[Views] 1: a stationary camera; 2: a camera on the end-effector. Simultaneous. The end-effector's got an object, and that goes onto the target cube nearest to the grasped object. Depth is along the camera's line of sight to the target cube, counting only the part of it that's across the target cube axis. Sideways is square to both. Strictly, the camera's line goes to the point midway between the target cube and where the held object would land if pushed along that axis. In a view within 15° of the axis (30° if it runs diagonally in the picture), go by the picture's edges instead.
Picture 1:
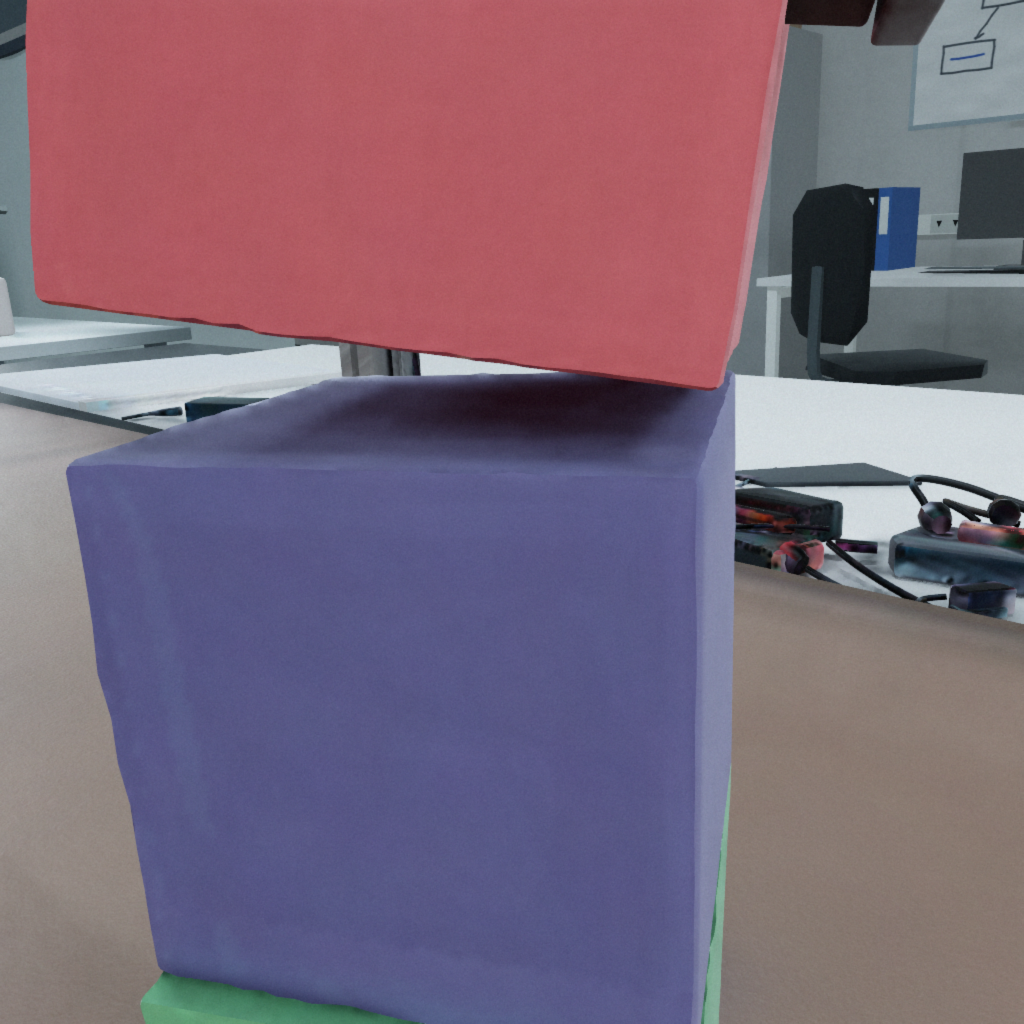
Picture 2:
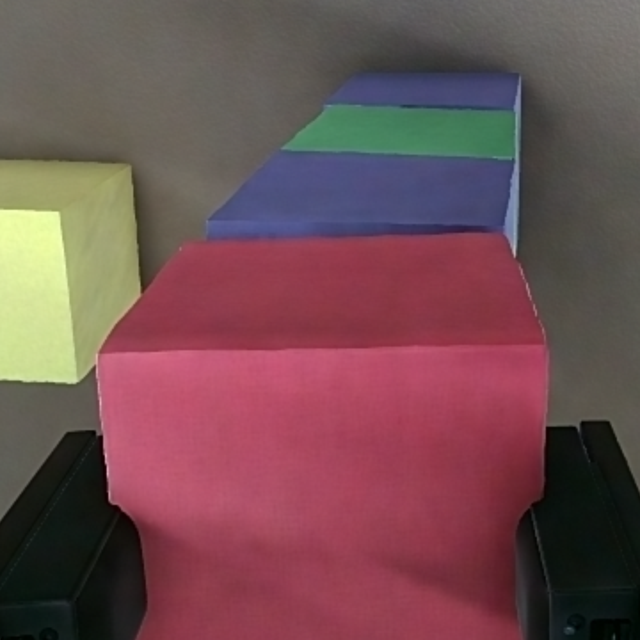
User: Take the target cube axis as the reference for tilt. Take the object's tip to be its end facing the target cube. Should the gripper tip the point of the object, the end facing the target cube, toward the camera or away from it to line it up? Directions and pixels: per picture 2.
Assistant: Toward the camera
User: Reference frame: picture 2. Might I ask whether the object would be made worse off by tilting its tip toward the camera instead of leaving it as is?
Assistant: No
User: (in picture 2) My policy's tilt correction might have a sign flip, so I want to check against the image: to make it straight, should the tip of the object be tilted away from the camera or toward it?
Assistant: The tip should be tilted toward the camera.
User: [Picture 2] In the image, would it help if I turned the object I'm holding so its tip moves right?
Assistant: Yes
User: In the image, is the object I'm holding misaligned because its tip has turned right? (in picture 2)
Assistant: No
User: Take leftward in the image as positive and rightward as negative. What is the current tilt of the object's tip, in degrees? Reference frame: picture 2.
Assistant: 6°
